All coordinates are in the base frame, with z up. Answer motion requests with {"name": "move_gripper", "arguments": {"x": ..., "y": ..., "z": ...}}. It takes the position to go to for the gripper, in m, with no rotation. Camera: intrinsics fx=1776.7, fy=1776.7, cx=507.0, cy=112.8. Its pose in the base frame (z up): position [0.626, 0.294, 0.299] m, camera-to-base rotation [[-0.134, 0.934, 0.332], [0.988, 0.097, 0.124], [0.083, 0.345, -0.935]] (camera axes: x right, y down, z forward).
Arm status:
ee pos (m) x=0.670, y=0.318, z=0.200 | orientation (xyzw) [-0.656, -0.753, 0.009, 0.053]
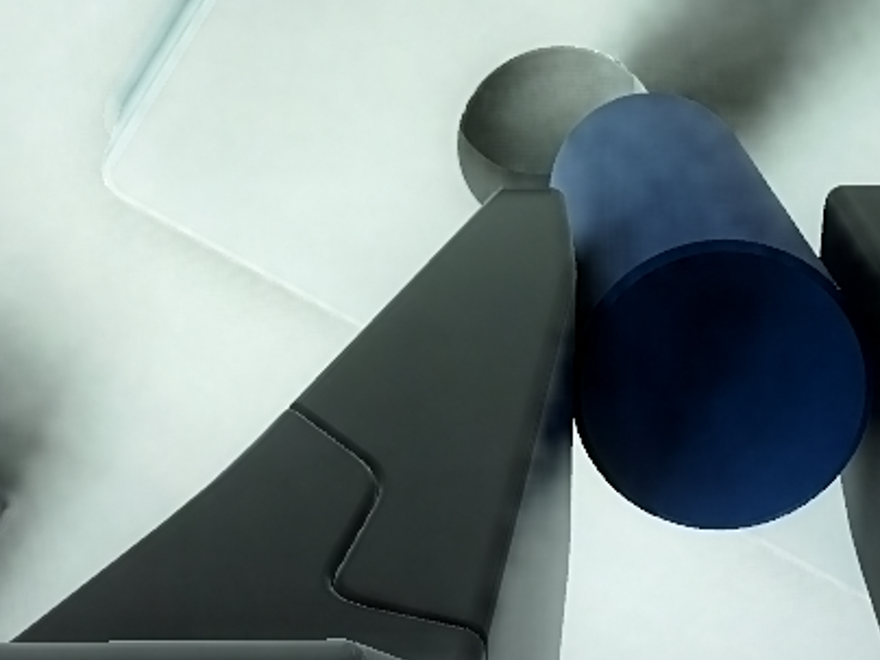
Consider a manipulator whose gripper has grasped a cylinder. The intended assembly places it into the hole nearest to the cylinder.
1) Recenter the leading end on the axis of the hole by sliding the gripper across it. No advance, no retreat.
{"name": "move_gripper", "arguments": {"x": 0.670, "y": 0.311, "z": 0.200}}
